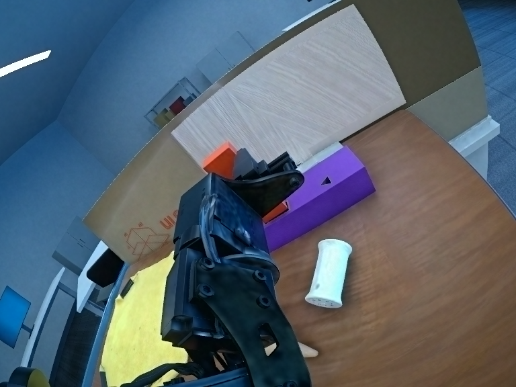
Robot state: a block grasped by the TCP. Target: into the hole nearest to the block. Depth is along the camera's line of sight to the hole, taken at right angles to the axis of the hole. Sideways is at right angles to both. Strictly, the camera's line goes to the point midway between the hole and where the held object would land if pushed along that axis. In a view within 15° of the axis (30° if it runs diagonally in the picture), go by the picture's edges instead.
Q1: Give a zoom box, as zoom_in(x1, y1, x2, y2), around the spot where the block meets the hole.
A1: zoom_in(200, 120, 320, 240)
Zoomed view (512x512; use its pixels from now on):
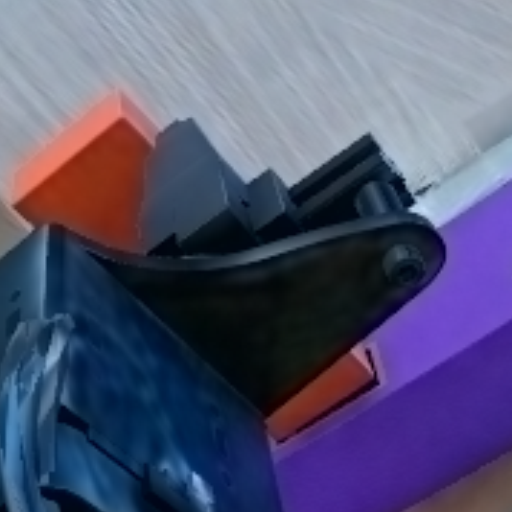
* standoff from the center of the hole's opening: 1.8 mm
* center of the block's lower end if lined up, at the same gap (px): (319, 392)
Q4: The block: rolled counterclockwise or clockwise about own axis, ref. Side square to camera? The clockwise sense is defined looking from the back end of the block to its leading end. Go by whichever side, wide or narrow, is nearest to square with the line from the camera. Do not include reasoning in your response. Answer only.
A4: clockwise
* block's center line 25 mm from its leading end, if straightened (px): (256, 327)
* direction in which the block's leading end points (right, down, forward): [0.59, 0.58, 0.56]
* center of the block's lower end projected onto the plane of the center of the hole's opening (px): (323, 396)
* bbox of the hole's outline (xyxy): [271, 346, 380, 446]
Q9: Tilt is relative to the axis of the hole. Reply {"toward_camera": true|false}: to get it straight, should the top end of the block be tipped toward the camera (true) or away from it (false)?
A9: {"toward_camera": false}
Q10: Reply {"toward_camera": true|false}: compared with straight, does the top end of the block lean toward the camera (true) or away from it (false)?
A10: {"toward_camera": true}
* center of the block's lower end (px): (319, 392)
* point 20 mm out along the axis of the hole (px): (274, 345)
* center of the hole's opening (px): (323, 396)
